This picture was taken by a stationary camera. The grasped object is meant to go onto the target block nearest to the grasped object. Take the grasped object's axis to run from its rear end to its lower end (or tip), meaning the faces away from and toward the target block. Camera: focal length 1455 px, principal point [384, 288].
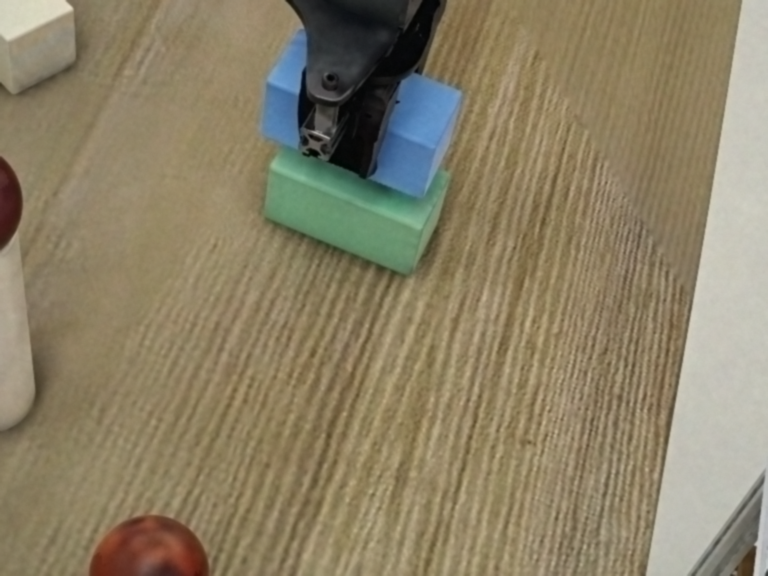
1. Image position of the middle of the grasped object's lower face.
[355, 140]
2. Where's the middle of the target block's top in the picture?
[360, 167]
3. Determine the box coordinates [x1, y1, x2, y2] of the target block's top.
[267, 111, 451, 226]
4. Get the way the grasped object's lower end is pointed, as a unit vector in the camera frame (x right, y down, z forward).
[-0.14, 0.57, 0.81]
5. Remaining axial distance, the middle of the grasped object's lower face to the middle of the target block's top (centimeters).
1.1 cm
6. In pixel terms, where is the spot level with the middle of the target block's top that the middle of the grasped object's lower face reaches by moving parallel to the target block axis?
[351, 160]
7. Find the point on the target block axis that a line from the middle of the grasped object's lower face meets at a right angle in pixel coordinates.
[364, 147]
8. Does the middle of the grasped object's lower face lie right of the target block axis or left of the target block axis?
Left
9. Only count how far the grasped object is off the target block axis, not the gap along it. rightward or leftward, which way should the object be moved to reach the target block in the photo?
rightward
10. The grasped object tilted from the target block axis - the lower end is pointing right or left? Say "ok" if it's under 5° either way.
ok
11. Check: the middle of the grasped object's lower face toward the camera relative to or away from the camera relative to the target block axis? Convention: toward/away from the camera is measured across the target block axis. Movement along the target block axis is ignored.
Away
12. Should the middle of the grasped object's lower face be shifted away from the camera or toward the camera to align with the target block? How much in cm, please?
Toward, 0.2 cm
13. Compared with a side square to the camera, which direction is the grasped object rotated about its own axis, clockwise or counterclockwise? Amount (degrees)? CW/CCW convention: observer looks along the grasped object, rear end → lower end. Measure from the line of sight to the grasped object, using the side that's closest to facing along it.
Clockwise, 14°
